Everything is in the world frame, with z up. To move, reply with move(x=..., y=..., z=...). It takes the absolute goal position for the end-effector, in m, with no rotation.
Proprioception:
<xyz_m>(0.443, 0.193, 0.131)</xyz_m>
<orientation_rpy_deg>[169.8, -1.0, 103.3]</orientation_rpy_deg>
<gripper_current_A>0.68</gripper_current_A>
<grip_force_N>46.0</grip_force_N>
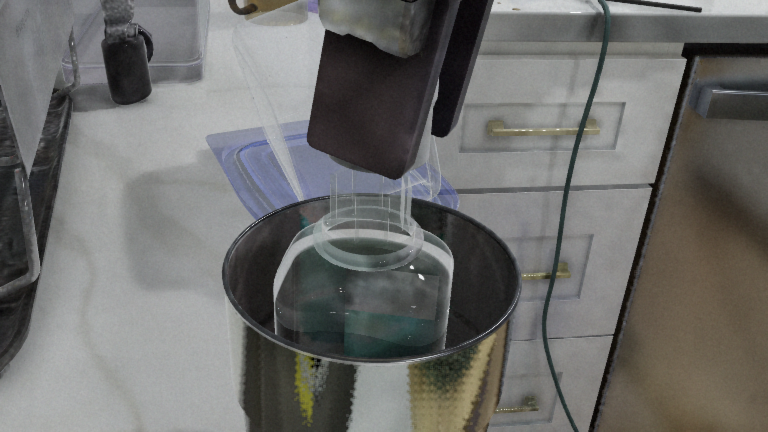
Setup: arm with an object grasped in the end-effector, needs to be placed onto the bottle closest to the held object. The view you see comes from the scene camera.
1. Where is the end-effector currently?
(0.443, 0.193, 0.131)

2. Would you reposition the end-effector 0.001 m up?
move(x=0.443, y=0.193, z=0.132)

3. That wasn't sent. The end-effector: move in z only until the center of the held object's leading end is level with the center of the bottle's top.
move(x=0.443, y=0.193, z=0.129)
